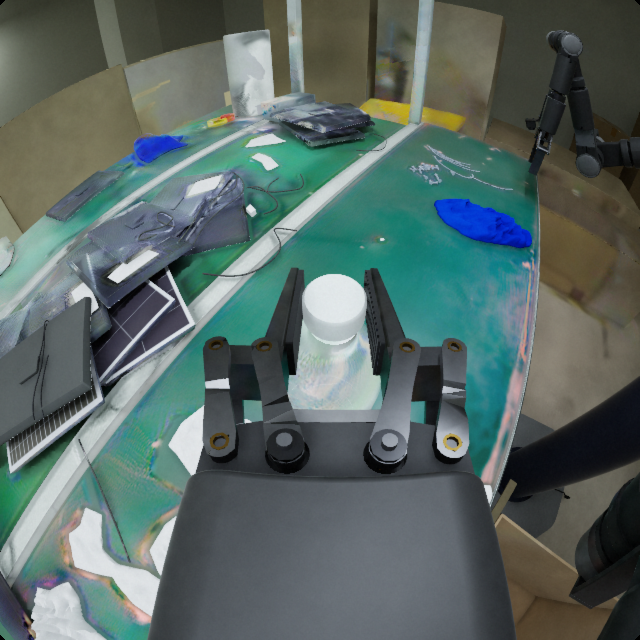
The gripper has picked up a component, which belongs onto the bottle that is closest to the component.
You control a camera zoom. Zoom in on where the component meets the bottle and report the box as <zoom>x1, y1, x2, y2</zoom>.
<zoom>270, 270, 370, 370</zoom>
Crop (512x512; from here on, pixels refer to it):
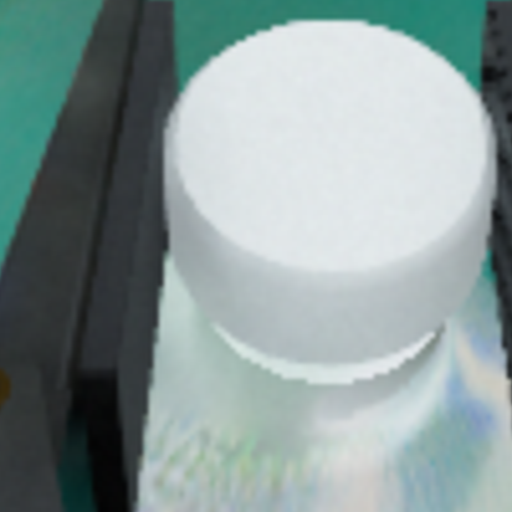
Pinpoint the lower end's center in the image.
(327,228)
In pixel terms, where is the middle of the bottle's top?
(326,275)
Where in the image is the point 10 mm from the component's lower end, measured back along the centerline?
(329,177)
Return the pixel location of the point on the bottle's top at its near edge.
(322,384)
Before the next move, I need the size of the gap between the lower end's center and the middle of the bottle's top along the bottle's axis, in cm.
1.22 cm
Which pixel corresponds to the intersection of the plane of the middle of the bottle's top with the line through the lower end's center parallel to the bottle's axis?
(325,290)
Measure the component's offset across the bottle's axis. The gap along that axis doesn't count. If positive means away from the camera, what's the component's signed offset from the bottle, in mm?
-2.1 mm
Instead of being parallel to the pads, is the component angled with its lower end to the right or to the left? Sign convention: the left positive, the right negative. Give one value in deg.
0
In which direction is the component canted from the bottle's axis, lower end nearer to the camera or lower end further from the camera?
further
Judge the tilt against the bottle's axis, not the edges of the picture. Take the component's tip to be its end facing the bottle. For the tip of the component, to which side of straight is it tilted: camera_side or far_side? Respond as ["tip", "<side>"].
["tip", "far_side"]
